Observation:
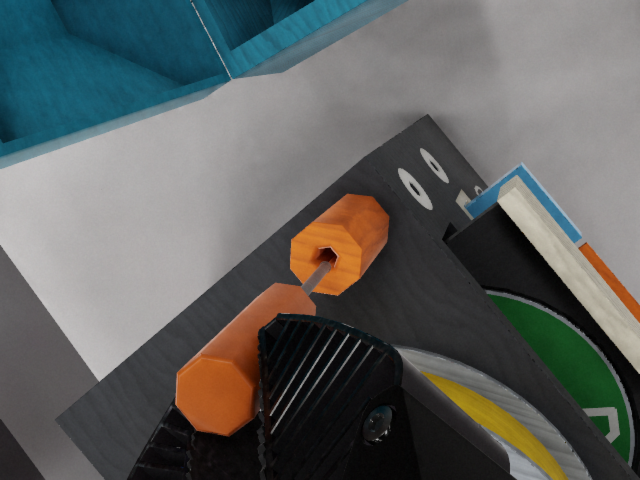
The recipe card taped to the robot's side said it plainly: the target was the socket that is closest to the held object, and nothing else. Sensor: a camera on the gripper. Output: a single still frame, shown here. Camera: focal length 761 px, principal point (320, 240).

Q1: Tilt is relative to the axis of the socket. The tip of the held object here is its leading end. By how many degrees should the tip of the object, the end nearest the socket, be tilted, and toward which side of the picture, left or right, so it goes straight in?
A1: 4° to the right
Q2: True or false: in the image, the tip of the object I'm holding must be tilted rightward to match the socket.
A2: True
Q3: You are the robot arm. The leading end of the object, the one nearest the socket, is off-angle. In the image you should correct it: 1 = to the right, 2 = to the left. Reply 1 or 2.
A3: 1
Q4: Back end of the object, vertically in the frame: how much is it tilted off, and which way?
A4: 3°, up
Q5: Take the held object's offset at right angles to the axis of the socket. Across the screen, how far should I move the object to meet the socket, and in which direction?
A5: 2.2 mm to the left
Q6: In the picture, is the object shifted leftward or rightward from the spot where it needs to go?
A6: It's shifted rightward.
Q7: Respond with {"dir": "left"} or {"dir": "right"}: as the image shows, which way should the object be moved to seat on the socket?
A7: {"dir": "left"}
